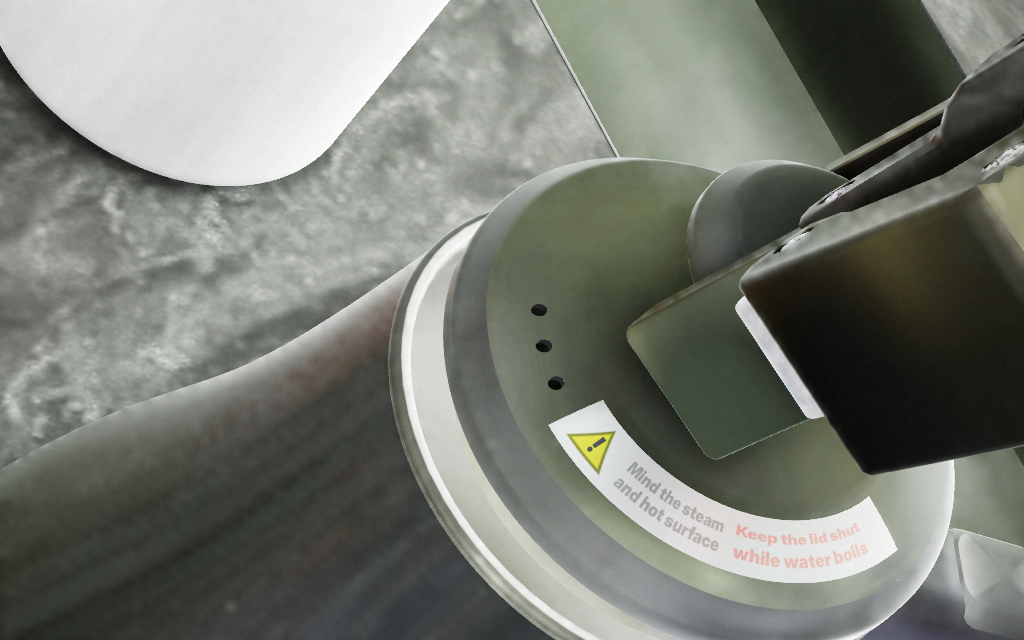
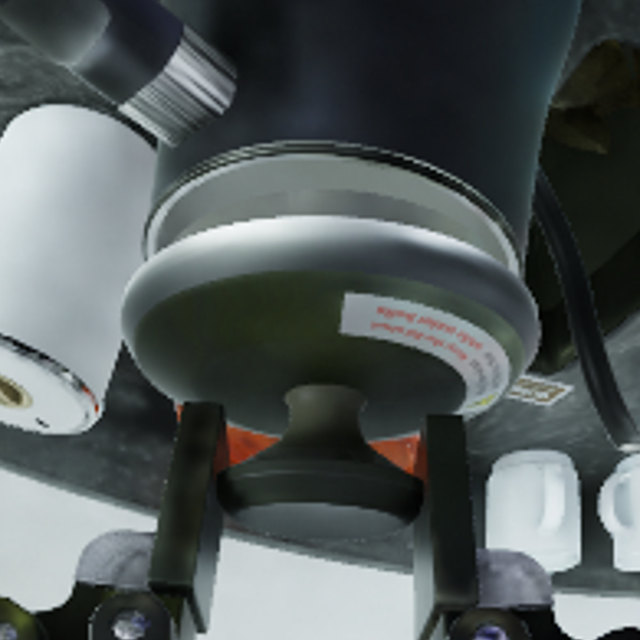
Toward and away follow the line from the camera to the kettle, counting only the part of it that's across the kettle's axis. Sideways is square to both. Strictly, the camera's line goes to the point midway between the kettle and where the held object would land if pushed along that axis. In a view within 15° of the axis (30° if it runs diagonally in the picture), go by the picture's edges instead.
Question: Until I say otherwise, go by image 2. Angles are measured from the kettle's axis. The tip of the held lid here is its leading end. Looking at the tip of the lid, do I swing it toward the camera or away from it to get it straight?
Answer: Away

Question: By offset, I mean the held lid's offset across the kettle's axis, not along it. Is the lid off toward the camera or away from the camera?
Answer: toward the camera

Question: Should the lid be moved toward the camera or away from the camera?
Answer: away from the camera

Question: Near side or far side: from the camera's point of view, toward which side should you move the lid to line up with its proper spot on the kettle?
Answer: Far side

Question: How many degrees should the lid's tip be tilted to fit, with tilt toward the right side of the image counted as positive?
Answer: 4°

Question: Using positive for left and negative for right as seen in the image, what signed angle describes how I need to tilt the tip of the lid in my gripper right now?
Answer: -4°
